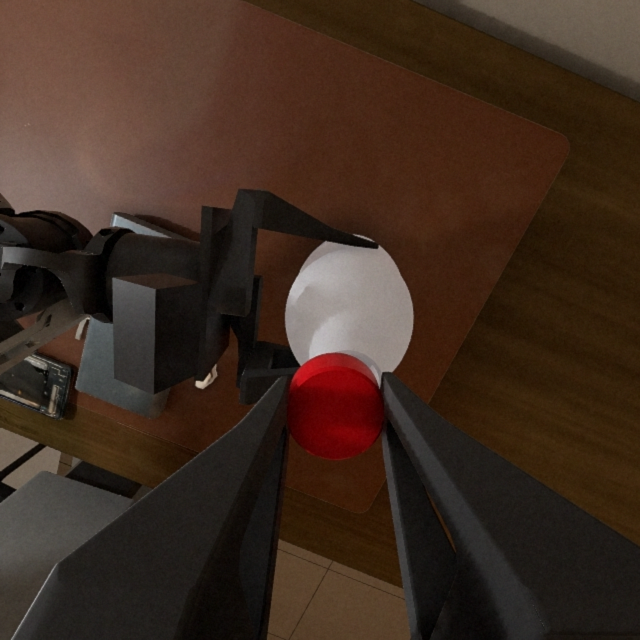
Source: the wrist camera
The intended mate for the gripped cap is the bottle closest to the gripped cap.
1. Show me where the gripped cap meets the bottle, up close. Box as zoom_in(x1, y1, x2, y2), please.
zoom_in(240, 320, 430, 510)
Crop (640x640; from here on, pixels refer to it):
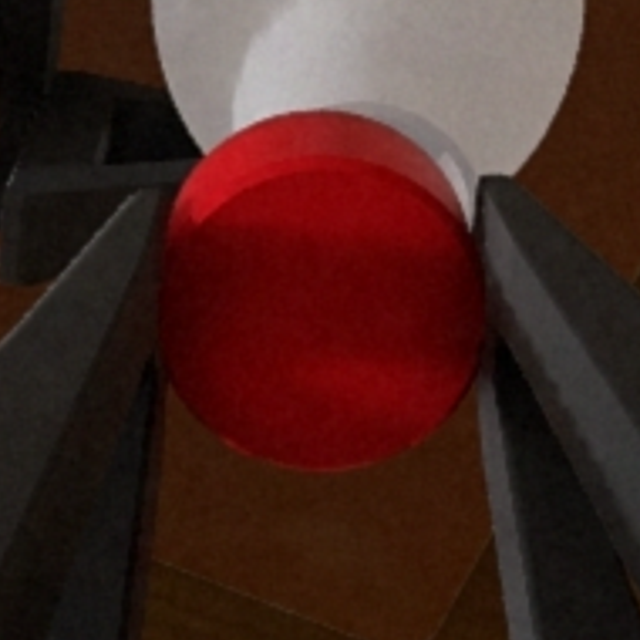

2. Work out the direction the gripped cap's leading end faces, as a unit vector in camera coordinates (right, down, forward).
[0.01, -0.18, 0.98]

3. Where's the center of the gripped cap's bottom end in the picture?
x=317, y=254

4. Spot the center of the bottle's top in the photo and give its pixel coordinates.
x=361, y=214

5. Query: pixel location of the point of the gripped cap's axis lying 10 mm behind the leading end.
x=320, y=296

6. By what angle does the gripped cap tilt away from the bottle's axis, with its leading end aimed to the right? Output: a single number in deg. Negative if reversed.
-4

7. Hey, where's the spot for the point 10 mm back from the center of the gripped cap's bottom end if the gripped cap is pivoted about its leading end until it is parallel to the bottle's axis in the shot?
x=312, y=304

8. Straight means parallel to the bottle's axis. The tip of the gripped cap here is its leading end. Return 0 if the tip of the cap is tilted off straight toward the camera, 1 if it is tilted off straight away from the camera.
1

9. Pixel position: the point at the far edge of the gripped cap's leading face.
x=310, y=395

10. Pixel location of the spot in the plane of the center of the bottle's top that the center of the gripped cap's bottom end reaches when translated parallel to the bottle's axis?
x=318, y=245

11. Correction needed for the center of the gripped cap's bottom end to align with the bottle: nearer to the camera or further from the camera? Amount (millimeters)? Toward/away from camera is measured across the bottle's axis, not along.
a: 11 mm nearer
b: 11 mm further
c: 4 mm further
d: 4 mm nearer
d

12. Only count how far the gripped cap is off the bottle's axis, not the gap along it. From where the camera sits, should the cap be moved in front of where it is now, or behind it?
in front

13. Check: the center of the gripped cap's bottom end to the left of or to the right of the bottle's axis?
left

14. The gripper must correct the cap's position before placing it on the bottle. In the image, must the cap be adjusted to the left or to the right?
To the right
